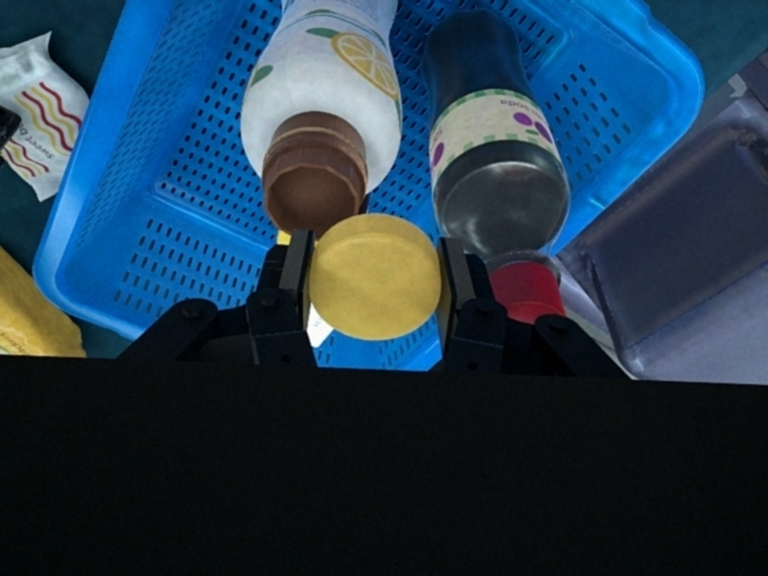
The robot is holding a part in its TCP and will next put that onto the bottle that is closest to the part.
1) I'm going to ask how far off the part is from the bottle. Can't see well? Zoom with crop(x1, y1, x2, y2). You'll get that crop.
crop(170, 90, 580, 500)
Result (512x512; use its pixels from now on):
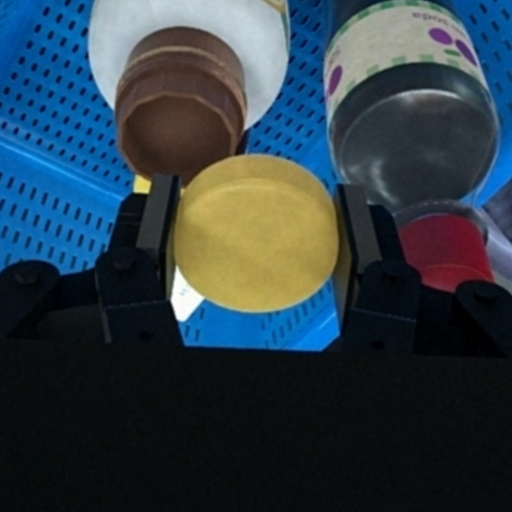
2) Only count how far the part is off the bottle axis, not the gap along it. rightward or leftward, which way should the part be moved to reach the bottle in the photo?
leftward
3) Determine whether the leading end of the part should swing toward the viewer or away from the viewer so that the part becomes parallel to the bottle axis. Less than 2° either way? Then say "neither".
toward
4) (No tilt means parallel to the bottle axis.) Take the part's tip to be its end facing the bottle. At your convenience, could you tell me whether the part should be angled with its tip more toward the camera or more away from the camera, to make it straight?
Toward
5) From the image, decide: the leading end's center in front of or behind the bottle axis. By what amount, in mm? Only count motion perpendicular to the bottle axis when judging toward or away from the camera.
2.6 mm in front
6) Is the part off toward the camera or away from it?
toward
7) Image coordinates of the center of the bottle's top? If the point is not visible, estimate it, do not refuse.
(176, 142)
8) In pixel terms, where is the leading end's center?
(256, 220)
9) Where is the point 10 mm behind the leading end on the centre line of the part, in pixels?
(255, 243)
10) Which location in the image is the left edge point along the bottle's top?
(115, 137)
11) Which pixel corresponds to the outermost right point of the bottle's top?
(236, 147)
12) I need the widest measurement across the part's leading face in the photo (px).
158
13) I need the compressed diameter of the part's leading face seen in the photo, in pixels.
129
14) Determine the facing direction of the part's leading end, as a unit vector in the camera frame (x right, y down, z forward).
[0.00, -0.60, 0.80]
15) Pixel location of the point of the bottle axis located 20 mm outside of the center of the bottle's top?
(170, 187)
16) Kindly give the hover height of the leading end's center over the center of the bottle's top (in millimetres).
33.3
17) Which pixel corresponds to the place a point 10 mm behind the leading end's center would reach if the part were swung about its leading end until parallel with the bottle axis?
(255, 247)
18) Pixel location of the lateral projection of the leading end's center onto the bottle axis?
(165, 220)
